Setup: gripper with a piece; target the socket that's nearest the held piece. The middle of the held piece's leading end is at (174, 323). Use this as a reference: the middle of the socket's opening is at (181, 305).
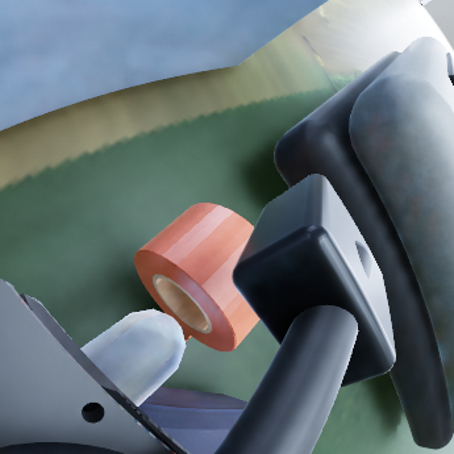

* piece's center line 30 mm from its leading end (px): (126, 363)
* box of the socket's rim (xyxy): [156, 278, 207, 330]
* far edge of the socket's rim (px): (174, 312)
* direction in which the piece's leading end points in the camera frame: [0.75, -0.55, 0.37]
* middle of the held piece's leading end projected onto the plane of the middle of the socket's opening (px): (188, 309)
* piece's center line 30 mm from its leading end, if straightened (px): (129, 366)
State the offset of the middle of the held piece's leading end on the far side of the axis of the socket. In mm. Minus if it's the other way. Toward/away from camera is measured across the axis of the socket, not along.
-2.5
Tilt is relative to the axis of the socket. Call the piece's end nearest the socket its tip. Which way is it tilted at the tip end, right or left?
right
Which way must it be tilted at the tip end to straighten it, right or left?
left
